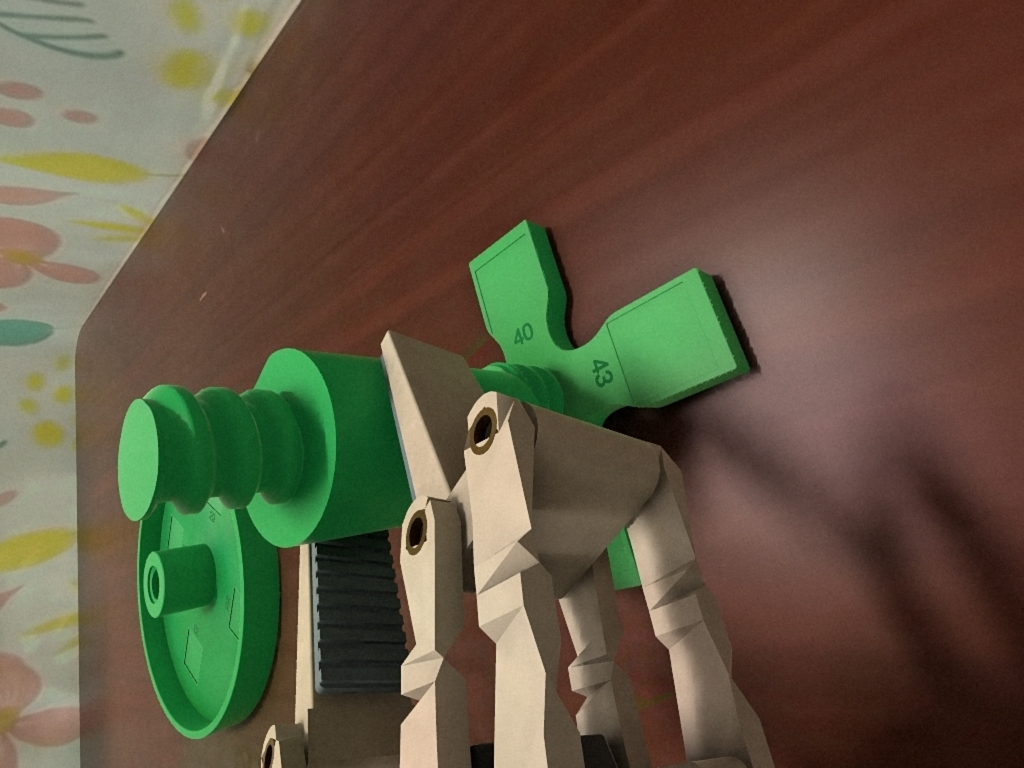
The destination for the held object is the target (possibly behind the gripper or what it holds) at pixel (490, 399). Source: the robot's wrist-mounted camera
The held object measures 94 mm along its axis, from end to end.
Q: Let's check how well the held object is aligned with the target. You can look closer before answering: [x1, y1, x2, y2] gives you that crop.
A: [230, 220, 640, 630]
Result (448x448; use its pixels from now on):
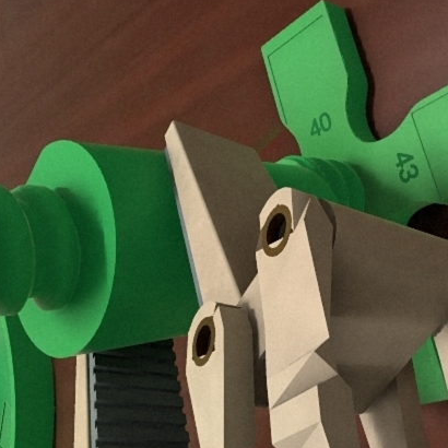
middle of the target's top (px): (284, 195)
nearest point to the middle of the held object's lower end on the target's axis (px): (277, 195)
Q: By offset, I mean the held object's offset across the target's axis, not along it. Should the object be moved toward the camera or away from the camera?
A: away from the camera
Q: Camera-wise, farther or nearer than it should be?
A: Nearer
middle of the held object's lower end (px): (286, 239)
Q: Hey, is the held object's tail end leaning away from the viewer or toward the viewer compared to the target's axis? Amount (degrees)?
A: 1° toward
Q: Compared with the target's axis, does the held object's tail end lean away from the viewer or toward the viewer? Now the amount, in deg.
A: 1° toward
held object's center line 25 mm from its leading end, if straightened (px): (217, 242)
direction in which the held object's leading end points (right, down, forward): [0.64, 0.05, 0.76]
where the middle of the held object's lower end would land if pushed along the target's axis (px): (293, 239)
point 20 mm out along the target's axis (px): (232, 194)
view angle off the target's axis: 43°
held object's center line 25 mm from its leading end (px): (219, 241)
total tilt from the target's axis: 1°
